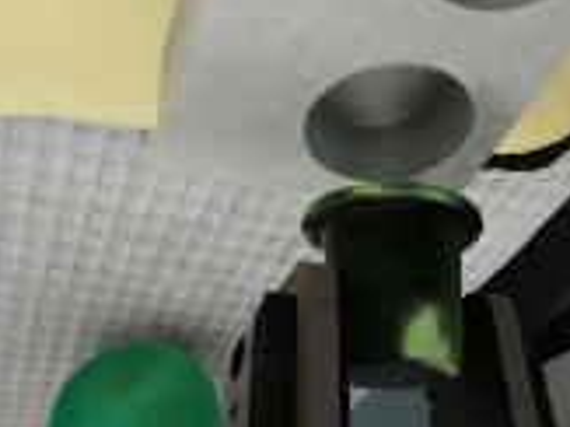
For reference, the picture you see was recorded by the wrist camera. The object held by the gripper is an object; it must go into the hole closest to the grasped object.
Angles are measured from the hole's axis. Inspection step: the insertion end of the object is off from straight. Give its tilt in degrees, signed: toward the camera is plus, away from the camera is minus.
8°
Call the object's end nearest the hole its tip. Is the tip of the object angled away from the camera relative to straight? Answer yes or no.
no
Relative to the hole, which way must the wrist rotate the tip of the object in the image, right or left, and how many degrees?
Left, 9 degrees
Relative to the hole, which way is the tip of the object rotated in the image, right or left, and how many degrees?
Right, 9 degrees
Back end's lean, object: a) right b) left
b
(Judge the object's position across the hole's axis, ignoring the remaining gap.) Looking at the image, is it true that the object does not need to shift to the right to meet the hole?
No
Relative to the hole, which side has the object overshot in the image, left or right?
Left
